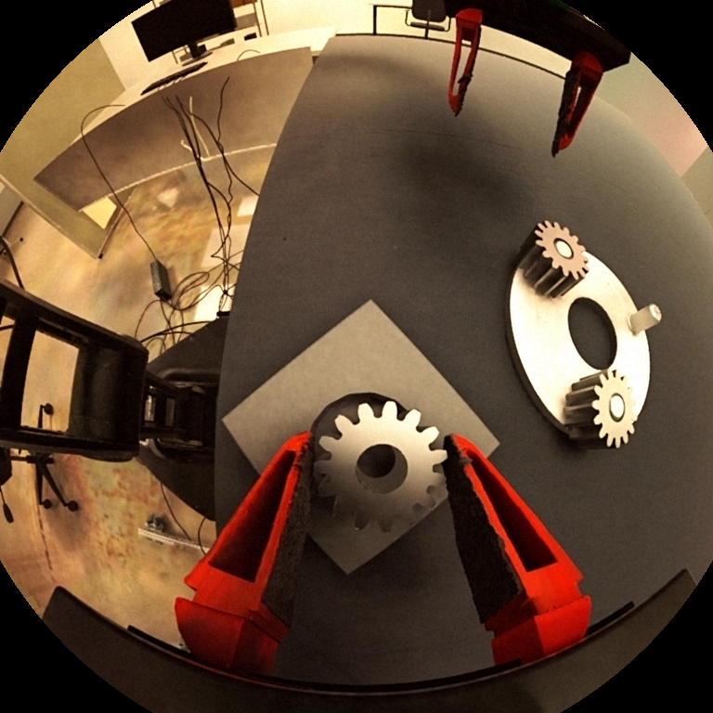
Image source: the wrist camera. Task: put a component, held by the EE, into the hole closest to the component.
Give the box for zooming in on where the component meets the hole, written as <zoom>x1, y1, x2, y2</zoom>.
<zoom>240, 320, 500, 580</zoom>
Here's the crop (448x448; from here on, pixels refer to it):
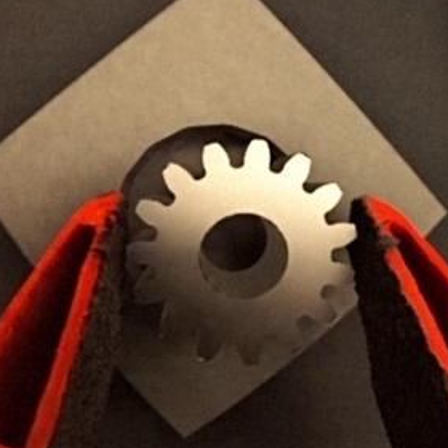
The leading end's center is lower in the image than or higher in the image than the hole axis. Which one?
Lower
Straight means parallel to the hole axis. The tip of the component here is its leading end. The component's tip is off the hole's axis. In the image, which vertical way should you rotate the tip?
Down
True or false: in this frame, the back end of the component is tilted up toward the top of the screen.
False
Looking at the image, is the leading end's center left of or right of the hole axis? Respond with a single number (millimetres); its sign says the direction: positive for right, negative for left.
4
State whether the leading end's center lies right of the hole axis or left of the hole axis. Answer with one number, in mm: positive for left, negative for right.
-4
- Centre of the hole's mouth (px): (214, 223)
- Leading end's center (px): (233, 239)
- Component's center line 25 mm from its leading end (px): (243, 256)
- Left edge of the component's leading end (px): (139, 238)
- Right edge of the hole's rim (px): (315, 221)
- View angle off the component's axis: 8°
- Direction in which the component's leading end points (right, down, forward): [0.00, 0.24, 0.97]
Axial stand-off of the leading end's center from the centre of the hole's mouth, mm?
Hard to tell when looking along the axis: probably 0 to 4 mm. A side view would settle it.
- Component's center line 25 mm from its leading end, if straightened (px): (240, 251)
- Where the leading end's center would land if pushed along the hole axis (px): (233, 238)
